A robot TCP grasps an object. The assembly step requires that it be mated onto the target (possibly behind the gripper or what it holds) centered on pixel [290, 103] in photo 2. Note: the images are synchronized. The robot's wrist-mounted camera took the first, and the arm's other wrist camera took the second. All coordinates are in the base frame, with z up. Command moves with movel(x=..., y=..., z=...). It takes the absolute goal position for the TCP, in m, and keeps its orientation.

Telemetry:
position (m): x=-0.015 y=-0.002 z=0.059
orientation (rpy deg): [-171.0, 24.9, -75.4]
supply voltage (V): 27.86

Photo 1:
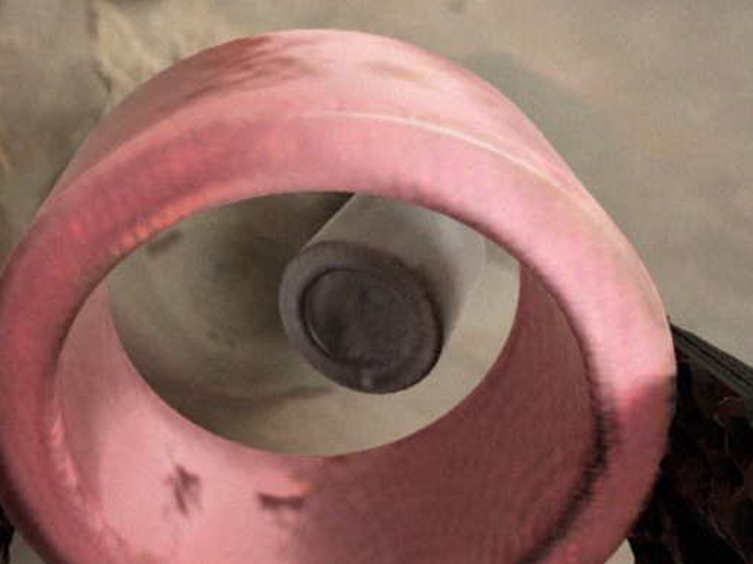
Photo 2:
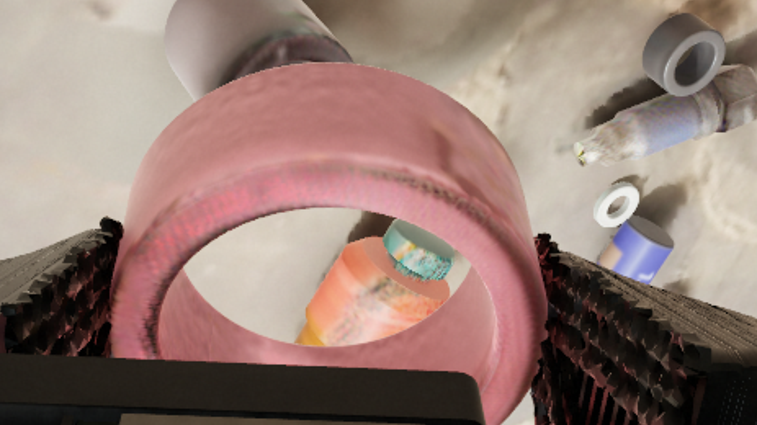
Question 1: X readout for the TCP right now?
-0.015
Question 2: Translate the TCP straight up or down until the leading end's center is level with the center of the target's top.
movel(x=-0.015, y=-0.002, z=0.040)
